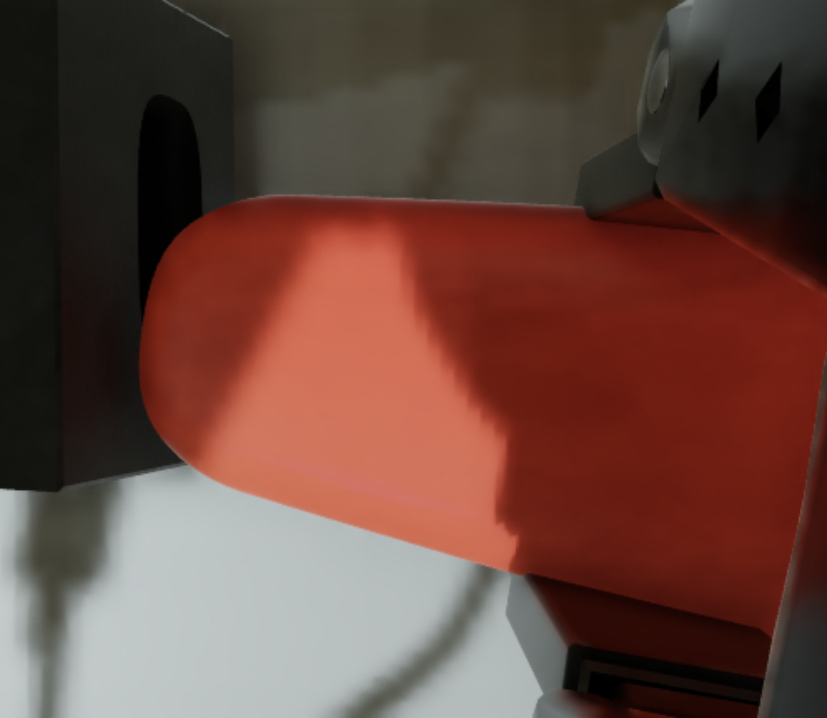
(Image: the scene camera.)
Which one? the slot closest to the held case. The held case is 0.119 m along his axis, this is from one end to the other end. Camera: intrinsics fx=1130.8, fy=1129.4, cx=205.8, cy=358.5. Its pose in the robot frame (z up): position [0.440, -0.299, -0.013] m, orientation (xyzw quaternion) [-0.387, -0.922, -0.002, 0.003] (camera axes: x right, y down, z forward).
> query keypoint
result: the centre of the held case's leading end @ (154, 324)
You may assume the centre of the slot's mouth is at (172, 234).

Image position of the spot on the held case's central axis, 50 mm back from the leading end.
(558, 395)
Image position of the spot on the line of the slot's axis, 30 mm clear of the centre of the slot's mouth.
(381, 221)
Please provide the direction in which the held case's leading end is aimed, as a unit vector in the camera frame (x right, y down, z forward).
[-0.89, -0.17, 0.42]
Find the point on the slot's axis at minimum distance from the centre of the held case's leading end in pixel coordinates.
(196, 233)
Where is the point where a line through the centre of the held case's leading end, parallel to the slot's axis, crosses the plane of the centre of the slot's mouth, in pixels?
(128, 325)
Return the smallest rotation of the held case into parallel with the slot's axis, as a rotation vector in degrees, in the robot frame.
[4, -2, 9]
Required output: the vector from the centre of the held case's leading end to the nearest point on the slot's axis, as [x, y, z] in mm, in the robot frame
[-12.9, -5.2, -10.7]
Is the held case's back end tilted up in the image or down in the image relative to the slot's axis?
Down
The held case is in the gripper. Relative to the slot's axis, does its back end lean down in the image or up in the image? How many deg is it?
Down, 10°
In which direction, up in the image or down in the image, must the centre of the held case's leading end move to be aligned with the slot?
Up
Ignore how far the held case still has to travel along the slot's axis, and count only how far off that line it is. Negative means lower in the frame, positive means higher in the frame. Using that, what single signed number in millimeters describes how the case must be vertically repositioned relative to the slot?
+11.8 mm
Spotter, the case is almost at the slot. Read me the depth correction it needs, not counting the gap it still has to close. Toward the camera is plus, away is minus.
-13.0 mm
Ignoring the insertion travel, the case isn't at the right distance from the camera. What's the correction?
Move it farther from the camera.
